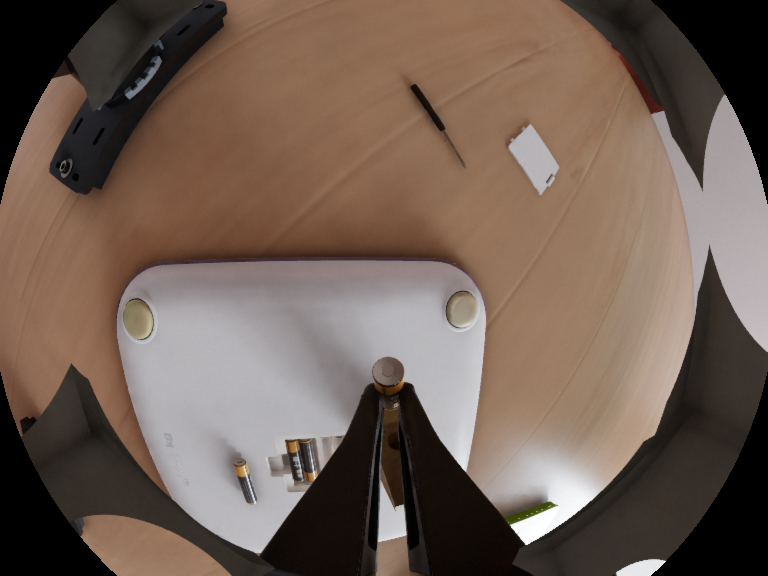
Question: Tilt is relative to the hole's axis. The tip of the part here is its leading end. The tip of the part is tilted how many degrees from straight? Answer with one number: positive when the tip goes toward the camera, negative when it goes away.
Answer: -20°
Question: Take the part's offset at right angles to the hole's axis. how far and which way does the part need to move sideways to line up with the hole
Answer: 2.1 mm right
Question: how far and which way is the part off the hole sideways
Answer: 2.1 mm left
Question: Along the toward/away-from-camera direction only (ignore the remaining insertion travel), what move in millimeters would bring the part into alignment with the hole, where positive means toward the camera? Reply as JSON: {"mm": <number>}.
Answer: {"mm": 8.5}
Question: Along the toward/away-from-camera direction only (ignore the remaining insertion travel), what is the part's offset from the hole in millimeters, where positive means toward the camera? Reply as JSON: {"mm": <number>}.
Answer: {"mm": -8.5}
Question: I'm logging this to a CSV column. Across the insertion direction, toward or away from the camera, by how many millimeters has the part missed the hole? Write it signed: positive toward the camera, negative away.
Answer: -8.5
